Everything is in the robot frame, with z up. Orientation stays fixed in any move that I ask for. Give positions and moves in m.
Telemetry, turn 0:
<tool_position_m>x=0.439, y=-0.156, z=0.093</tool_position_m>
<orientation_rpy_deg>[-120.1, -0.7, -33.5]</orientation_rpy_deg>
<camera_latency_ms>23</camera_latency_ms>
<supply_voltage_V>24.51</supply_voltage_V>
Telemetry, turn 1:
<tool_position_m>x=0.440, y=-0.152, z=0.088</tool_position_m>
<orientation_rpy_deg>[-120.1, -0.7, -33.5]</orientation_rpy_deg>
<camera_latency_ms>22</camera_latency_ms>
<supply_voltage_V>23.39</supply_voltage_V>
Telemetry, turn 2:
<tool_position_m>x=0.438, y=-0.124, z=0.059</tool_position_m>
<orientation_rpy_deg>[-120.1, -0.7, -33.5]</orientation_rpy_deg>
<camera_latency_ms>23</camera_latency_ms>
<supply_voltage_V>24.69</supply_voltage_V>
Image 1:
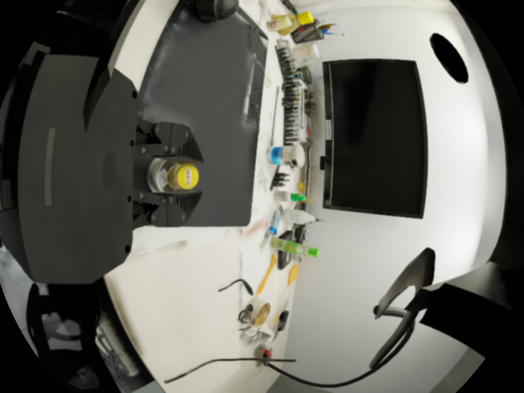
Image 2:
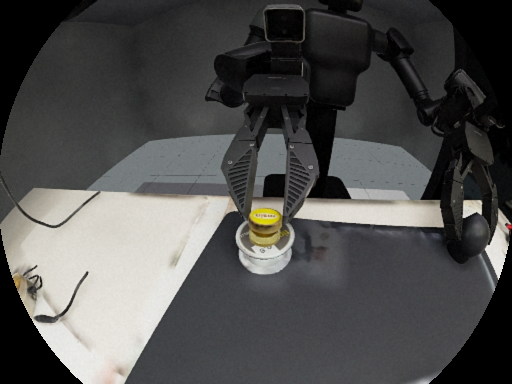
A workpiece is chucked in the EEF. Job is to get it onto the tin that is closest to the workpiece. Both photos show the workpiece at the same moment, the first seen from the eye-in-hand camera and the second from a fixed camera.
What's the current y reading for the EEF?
-0.124
